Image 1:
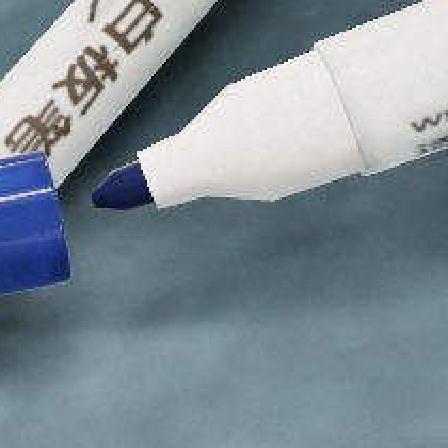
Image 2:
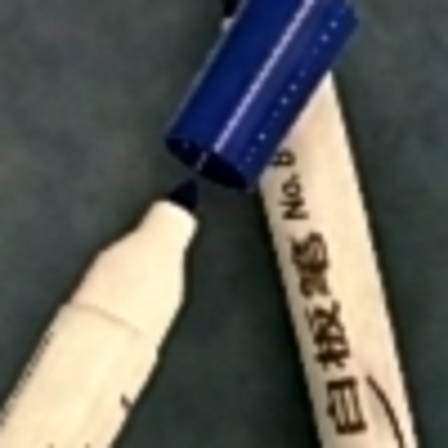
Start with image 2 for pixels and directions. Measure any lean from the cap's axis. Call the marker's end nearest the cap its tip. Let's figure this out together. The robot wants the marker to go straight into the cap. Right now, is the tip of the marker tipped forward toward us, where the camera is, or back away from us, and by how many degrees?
Back away from us, 12 degrees.
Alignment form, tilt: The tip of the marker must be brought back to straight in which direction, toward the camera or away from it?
The tip must be brought back 12° toward the camera.
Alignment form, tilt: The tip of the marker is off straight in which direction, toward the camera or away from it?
The tip is off straight by 12° away from the camera.
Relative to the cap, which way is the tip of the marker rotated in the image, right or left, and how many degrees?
Left, 2 degrees
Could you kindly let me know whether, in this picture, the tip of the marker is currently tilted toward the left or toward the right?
The tip is tilted toward the left.
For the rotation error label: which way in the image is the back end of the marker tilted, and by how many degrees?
Right, 2°
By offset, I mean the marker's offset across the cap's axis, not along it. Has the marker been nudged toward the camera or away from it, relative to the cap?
Toward it
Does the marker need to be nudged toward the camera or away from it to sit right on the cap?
Away from it
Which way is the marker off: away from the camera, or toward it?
toward
